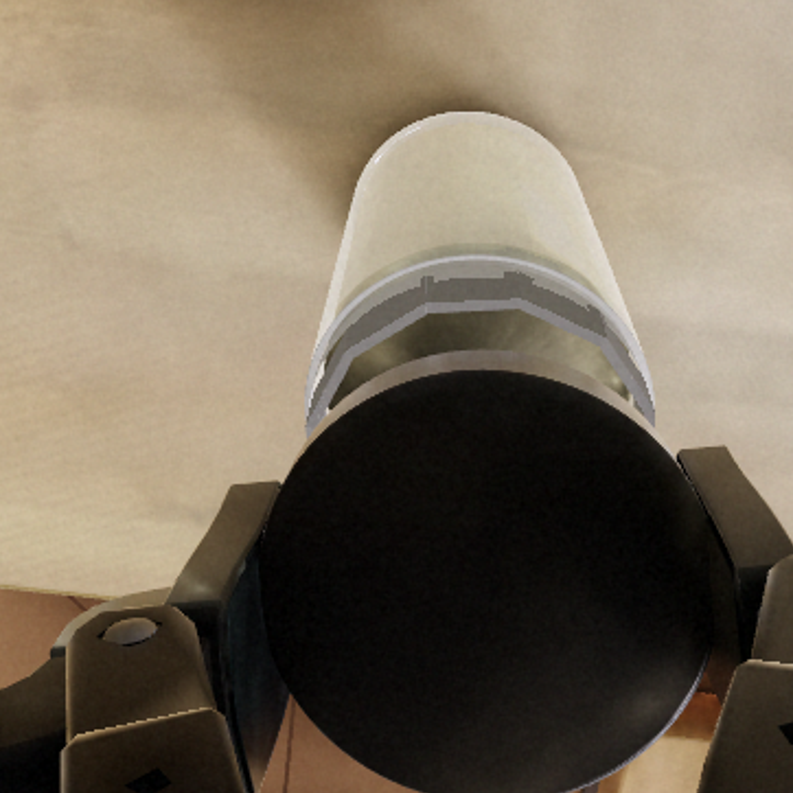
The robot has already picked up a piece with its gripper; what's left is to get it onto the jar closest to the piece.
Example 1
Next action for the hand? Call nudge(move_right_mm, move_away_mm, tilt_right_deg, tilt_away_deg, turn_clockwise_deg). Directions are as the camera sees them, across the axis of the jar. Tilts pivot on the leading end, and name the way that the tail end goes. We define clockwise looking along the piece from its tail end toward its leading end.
nudge(-0.4, -6.5, 0, 14, 0)

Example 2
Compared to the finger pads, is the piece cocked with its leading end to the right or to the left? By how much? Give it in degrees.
0°
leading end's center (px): [486, 552]
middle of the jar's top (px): [480, 459]
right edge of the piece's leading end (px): [700, 547]
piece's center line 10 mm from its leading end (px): [487, 585]
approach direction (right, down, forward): [0.01, -0.35, 0.94]
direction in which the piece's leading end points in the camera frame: [0.02, -0.11, 0.99]
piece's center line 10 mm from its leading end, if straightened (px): [488, 604]
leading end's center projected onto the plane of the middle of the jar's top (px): [485, 502]
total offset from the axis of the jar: 6.5 mm
